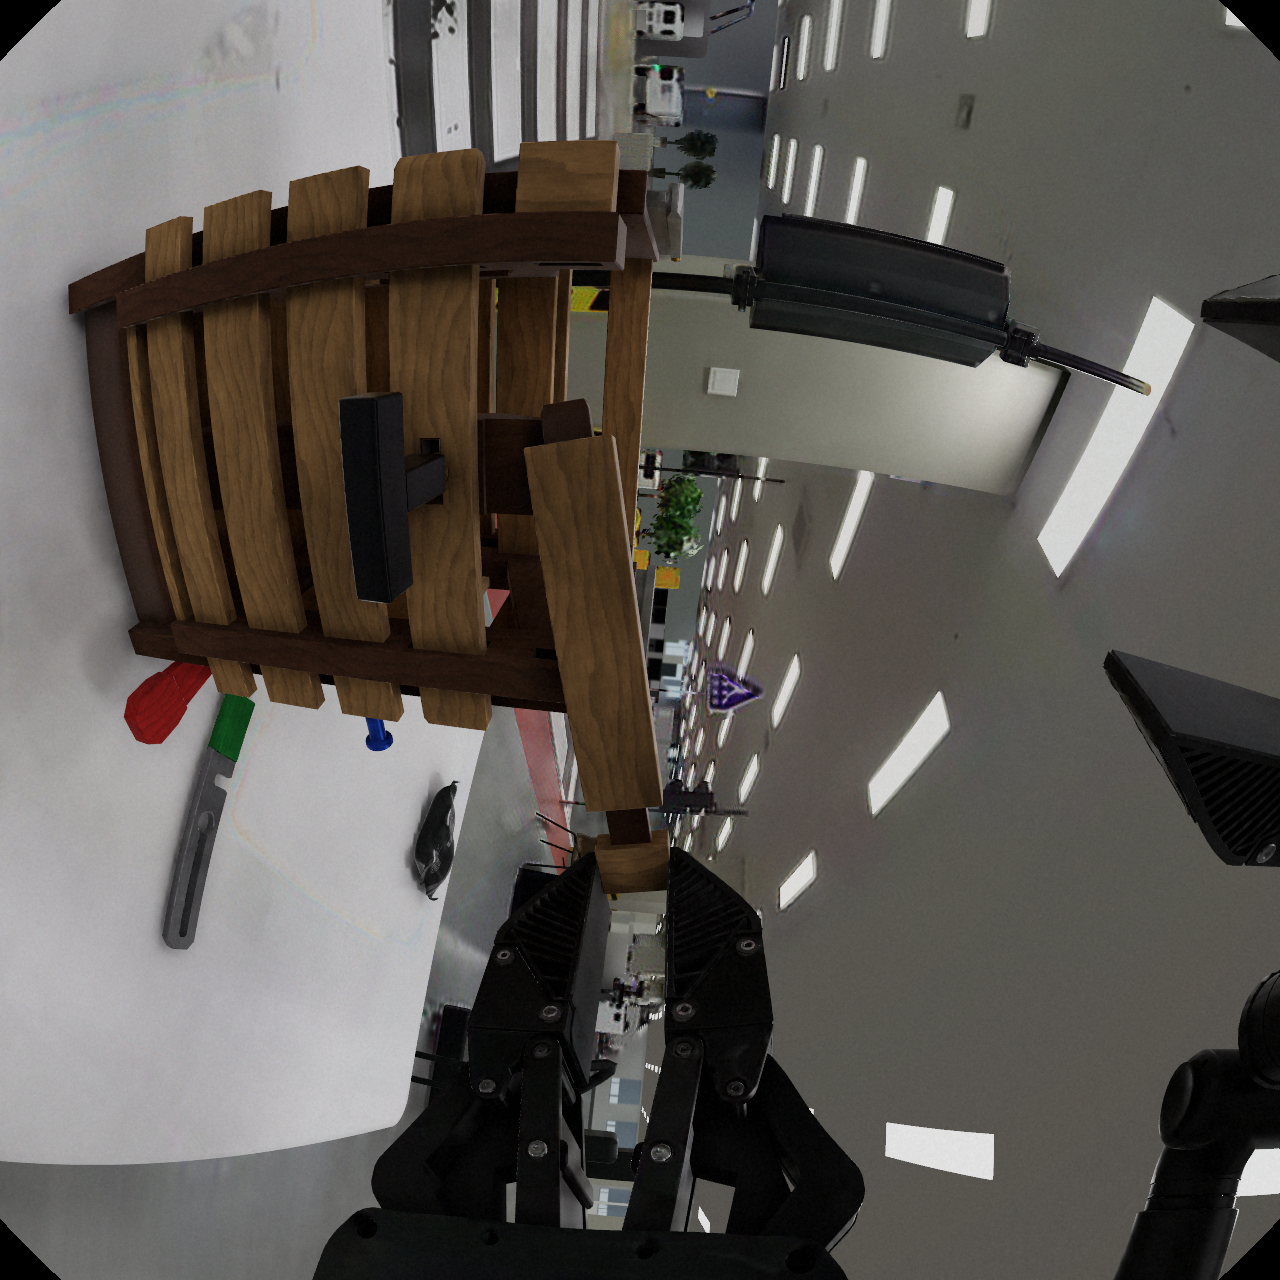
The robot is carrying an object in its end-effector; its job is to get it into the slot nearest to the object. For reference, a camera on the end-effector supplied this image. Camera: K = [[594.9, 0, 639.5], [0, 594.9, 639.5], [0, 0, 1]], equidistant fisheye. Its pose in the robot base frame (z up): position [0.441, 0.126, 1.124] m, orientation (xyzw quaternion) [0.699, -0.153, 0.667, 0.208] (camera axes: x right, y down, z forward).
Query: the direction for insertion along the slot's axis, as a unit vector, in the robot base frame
[0.00, 1.00, 0.00]
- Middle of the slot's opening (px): (568, 264)
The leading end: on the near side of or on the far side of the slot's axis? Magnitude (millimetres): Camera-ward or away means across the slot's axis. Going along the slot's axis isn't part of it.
Can't tell exactly from this view: probably between 3 mm to the near side and 8 mm to the far side. A closer look or another angle would help.
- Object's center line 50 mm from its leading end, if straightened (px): (560, 583)
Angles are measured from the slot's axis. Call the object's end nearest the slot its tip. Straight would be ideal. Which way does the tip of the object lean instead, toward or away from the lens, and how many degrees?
Away from the lens, 15°
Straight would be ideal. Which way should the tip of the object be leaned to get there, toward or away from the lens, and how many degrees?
Toward the lens, 15°
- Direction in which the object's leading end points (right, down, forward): [-0.13, -0.95, -0.27]
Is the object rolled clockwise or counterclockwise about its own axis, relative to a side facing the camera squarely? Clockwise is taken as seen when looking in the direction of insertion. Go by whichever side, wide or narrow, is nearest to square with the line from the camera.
Counterclockwise
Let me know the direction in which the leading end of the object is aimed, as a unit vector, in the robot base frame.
[0.23, 0.95, -0.21]
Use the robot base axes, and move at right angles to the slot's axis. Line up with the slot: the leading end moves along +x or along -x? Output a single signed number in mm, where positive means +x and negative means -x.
-5
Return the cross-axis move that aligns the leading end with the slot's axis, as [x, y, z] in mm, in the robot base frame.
[-4.7, 0.0, 0.2]
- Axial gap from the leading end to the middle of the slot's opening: 35 mm
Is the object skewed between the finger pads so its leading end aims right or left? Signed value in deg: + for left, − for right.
0
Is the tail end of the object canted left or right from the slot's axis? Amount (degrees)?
Right, 9°
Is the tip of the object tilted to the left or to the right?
The tip is tilted to the left.
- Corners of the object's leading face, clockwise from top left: (540, 405), (585, 397), (588, 399), (544, 406)
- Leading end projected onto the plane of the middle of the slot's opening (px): (570, 266)
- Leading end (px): (564, 402)
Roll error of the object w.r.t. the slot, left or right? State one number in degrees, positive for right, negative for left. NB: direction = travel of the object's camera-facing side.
+1
